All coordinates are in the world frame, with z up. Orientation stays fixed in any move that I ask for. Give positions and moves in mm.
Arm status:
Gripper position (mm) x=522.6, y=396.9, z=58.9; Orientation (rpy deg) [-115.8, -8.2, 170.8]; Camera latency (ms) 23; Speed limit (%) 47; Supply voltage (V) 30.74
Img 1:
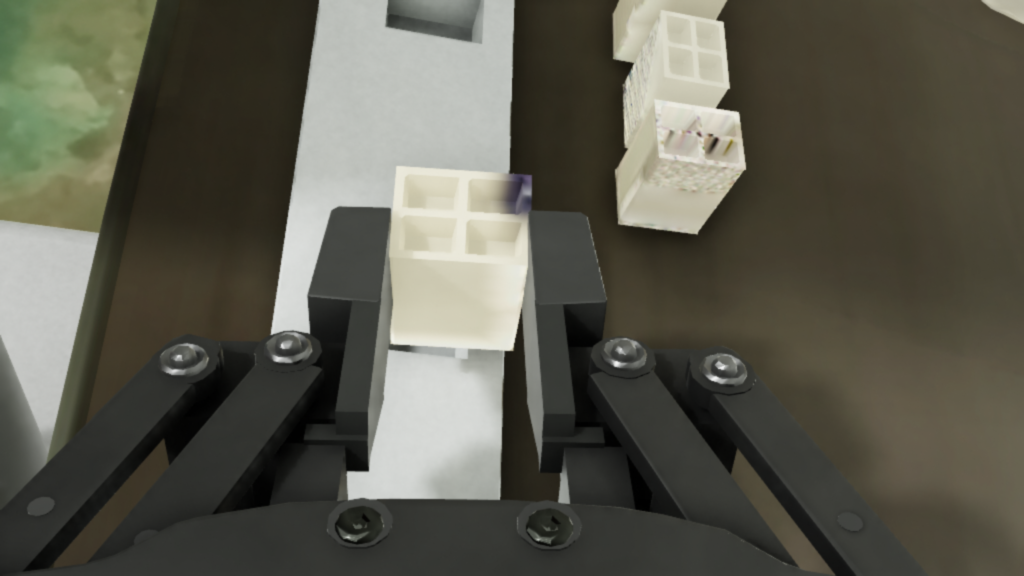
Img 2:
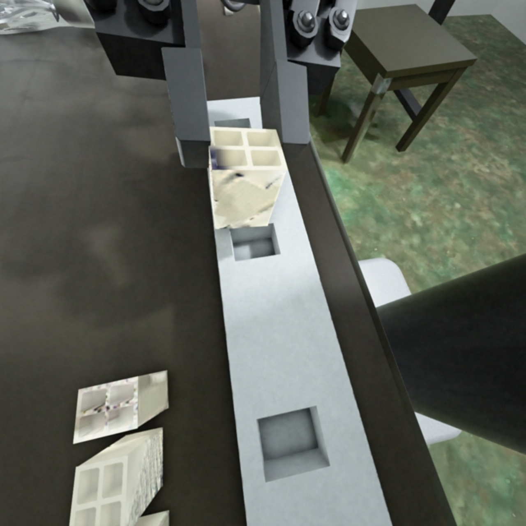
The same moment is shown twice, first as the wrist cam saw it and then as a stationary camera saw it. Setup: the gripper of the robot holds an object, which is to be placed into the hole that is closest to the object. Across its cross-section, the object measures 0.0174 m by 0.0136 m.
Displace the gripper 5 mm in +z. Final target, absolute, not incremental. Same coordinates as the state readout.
x=522.6, y=396.9, z=63.9

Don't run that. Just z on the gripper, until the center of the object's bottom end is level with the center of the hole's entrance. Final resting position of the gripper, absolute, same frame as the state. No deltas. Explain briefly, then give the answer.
Now at x=522.6, y=396.9, z=58.9
Move by x=0.0, y=0.0, z=-13.8
x: 522.6 + 0.0 = 522.6
y: 396.9 + 0.0 = 396.9
z: 58.9 - 13.8 = 45.1
Answer: x=522.6, y=396.9, z=45.1

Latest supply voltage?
30.74 V
